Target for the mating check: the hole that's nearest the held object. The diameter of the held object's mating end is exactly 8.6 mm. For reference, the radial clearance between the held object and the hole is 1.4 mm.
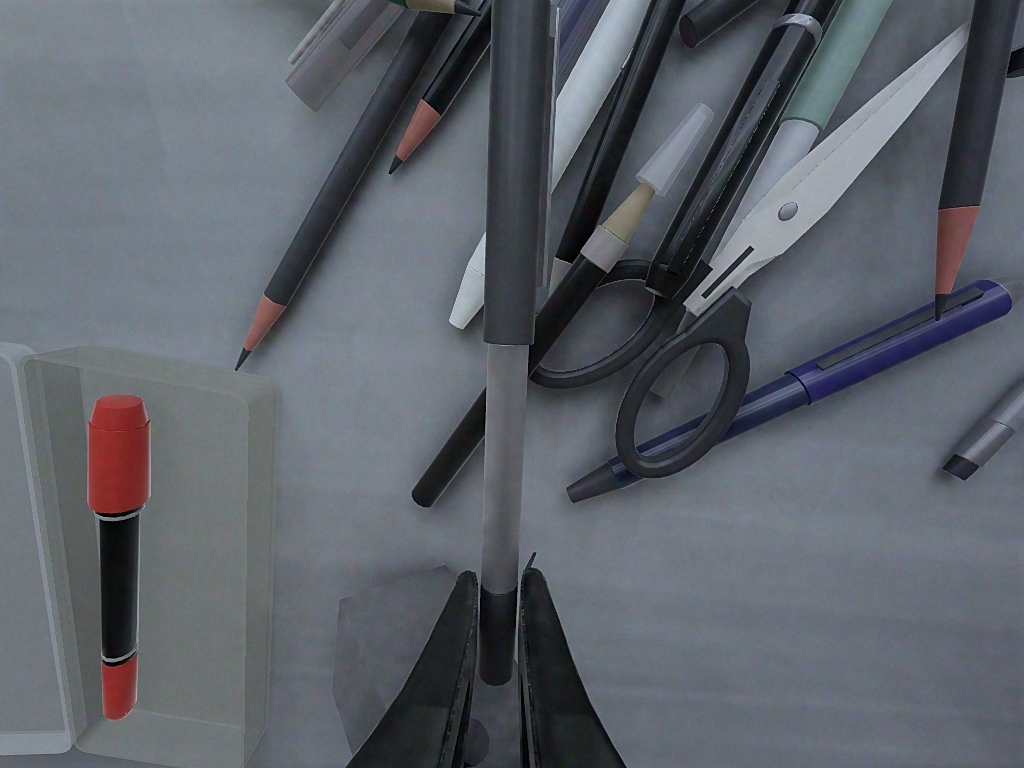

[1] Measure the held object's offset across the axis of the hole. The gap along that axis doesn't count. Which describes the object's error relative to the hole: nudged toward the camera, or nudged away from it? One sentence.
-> It's nudged away from the camera.
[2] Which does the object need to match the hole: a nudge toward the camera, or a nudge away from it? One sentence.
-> It needs a nudge toward the camera.
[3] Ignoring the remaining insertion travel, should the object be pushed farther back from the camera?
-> No.
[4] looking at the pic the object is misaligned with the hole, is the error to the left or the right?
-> to the right
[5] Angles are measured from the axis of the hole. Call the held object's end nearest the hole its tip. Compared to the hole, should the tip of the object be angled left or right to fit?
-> Left.
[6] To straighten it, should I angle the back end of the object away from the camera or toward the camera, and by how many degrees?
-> Toward the camera, 4 degrees
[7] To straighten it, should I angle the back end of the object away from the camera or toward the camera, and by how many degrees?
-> Toward the camera, 4 degrees
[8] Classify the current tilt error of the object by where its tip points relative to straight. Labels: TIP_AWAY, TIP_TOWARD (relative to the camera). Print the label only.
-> TIP_TOWARD
